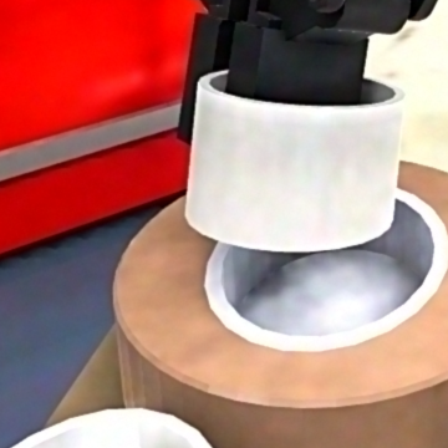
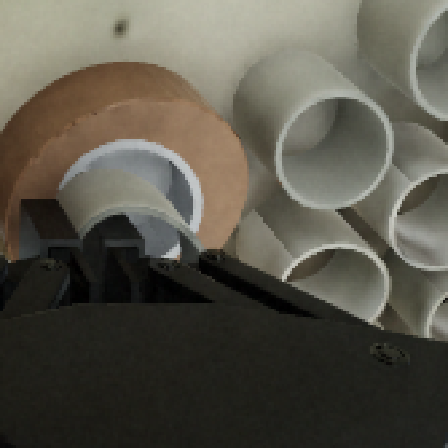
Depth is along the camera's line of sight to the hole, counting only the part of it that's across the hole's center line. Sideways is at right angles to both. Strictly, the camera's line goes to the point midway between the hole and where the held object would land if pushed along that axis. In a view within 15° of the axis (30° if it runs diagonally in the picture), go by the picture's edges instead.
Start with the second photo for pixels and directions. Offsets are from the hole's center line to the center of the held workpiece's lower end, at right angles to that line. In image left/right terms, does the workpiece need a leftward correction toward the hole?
No

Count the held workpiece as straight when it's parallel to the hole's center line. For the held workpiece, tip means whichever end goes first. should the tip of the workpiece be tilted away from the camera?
no

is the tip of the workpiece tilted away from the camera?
yes

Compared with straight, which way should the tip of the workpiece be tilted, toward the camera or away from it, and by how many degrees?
Toward the camera, 17°
